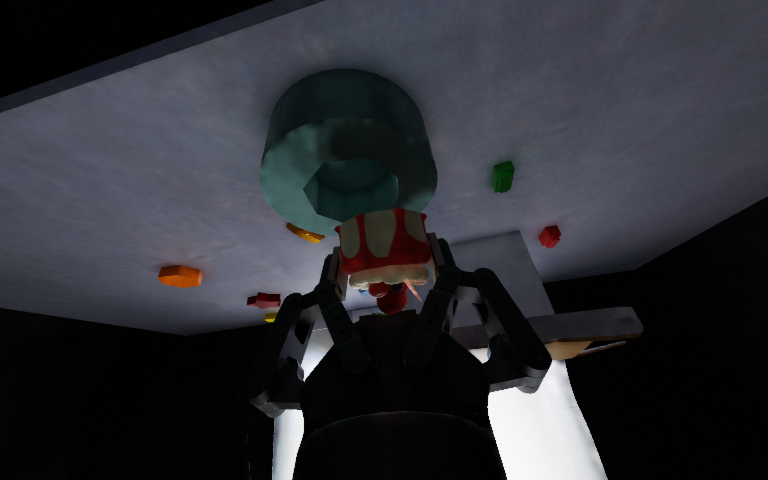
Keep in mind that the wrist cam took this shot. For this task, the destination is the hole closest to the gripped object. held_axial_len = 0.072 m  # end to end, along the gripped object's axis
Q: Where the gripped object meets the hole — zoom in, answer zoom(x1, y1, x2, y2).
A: zoom(200, 80, 460, 340)
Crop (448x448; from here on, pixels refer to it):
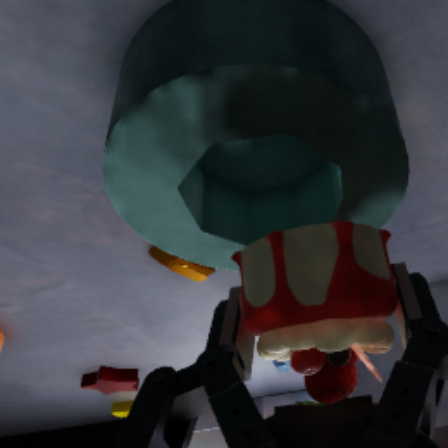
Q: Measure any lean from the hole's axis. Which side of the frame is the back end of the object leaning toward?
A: Right
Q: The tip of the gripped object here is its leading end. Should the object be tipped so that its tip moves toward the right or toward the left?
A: Its tip should move toward the right.
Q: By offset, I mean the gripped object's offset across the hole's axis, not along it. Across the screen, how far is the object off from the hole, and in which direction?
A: 18.8 mm to the right
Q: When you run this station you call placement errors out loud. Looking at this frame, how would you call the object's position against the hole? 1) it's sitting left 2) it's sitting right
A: 2
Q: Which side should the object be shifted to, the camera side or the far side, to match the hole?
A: The camera side, 12.8 mm.
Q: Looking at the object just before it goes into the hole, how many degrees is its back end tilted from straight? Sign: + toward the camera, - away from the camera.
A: -16°
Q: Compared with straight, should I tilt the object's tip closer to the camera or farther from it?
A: Farther from the camera.
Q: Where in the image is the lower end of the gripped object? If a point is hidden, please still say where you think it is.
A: (310, 249)
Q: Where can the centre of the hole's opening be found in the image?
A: (263, 199)
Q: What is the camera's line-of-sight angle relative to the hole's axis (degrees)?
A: 50
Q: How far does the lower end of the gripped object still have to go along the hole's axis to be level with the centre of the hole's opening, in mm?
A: 19.4 mm
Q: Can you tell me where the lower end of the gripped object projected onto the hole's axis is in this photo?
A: (265, 236)
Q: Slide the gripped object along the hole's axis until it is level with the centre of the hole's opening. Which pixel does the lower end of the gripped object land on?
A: (307, 214)
